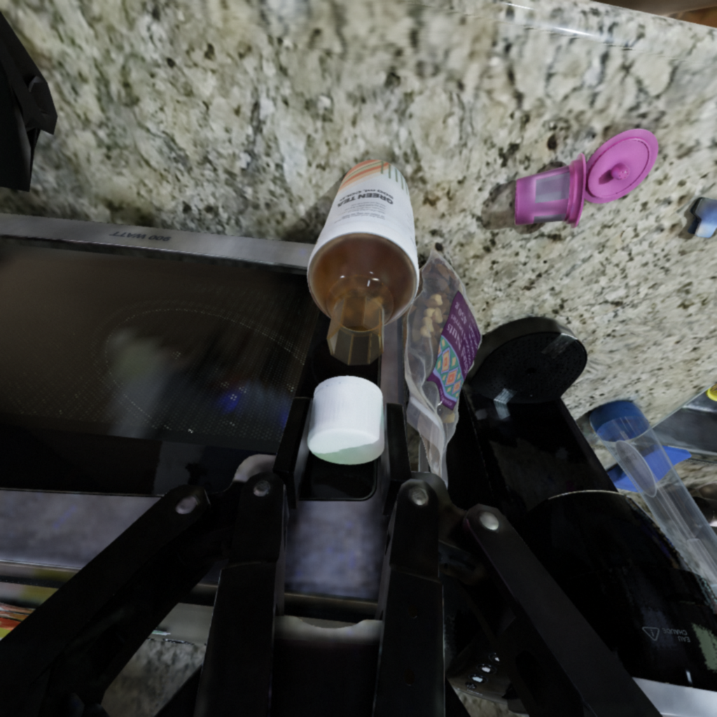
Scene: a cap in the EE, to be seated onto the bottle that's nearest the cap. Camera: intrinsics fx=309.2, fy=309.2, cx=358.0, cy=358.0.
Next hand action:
Swing the cap's tail end 5° toward the camera, pivoting on its leading end. Shift the cap 15.8 mm toward the camera. Then guide it straight on.
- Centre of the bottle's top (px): (355,345)
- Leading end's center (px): (348,397)
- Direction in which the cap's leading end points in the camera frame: [0.05, -0.75, 0.66]
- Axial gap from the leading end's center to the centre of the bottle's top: 16.4 mm
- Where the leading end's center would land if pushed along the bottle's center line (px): (351,370)
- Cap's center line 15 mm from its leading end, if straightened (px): (344,426)
